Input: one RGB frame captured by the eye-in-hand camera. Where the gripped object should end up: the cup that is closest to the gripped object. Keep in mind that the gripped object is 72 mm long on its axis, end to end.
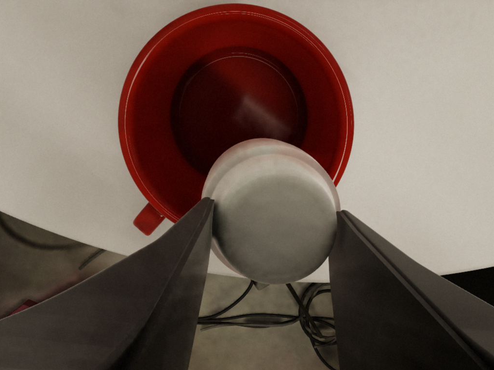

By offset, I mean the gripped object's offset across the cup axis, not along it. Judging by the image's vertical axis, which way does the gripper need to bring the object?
Up

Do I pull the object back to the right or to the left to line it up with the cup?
left

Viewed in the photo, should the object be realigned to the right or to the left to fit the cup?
Left

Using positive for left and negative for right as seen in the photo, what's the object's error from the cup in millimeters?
-9.6 mm
